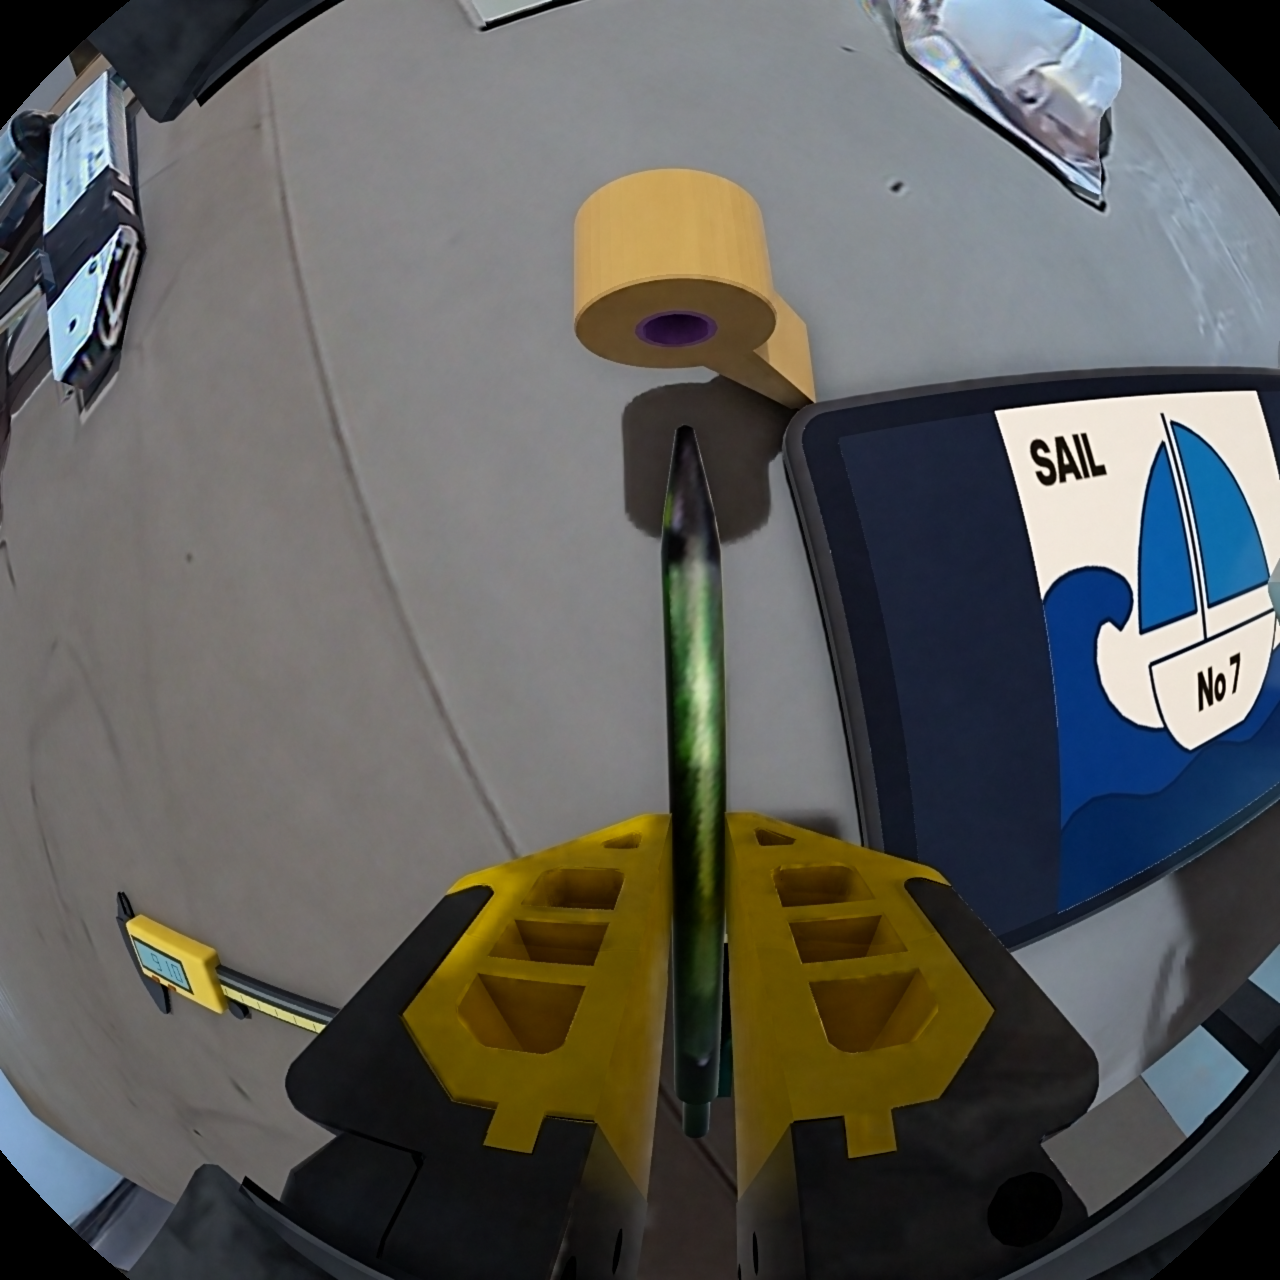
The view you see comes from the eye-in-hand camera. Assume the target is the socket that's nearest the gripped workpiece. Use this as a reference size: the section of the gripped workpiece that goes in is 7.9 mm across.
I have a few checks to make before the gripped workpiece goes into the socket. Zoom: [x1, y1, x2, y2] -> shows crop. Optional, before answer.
[490, 250, 870, 630]
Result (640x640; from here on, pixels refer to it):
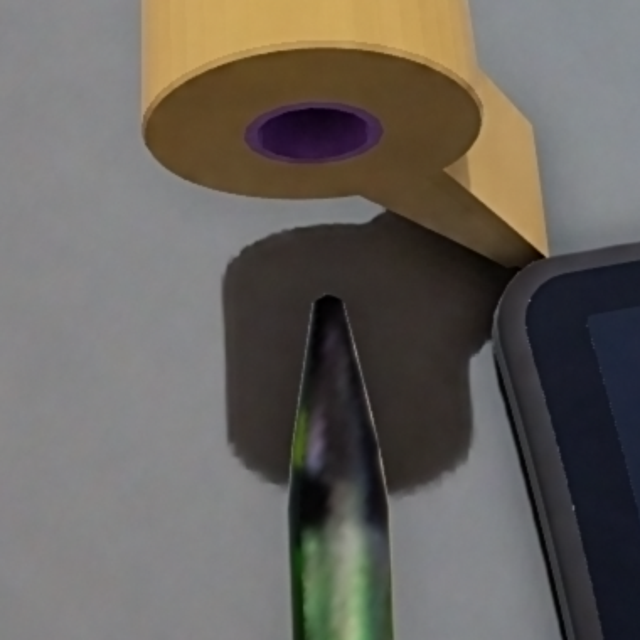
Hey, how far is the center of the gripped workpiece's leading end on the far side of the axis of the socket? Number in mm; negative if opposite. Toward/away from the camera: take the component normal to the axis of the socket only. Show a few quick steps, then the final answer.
Leading end at (327, 292), socket at (313, 134)
Gap along the axis ≈ 19.0 mm
Pushed straight in, it lands at (316, 120)
Its miss has a component of 13.8 px towards the camera
Scale that way ≈ 4.41 px/mm
Offset = 13.8 / 4.41 = 3.1 mm
So: -3.1
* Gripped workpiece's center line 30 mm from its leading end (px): (342, 605)
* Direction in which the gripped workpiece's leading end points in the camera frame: [-0.04, -1.00, -0.06]
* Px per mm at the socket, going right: 9.7
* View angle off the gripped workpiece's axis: 72 deg
